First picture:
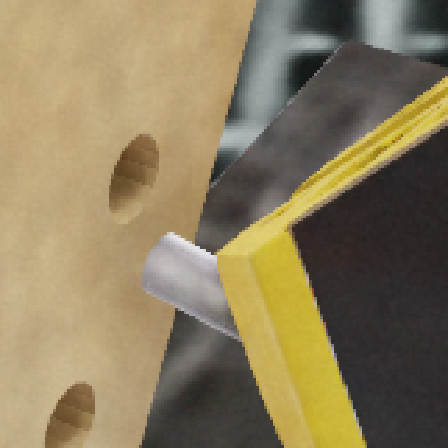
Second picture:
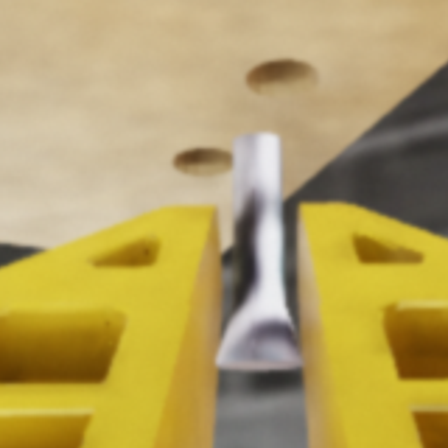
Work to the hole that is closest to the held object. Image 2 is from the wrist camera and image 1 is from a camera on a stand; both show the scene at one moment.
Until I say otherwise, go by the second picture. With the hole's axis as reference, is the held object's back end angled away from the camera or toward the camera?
away
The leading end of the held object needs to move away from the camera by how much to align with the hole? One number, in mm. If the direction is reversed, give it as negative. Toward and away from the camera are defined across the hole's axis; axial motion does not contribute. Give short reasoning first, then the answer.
The second picture: leading end at [256, 140], hole at [282, 79]
The first picture: leading end at [158, 262], hole at [133, 178]
Let g be the gap along the axis, d the offset away from the second picture's camera, and s the offset to the right in the second picture
s ≈ -2.9 mm
In the second picture it looks 6.3 mm out along the axis: 0.87 g + 0.49 d + 0.01 s = 6.3
In the first picture it looks 5.8 mm across the axis (down is positive): 0.81 d - 0.58 s = 5.8
Solving: g = 4.4 mm, d = 5.1 mm
Final answer: -5.1
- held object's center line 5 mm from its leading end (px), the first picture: [208, 288]
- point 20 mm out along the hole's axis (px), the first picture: [341, 250]
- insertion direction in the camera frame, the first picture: [-0.86, -0.26, 0.44]
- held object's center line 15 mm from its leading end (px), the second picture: [258, 289]
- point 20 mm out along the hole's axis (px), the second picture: [291, 271]
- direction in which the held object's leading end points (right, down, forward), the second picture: [-0.01, -0.89, 0.45]
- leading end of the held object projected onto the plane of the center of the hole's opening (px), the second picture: [256, 103]
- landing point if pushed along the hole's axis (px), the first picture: [113, 246]
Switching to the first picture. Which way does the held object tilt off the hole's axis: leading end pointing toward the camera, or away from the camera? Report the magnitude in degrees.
toward, 4 degrees
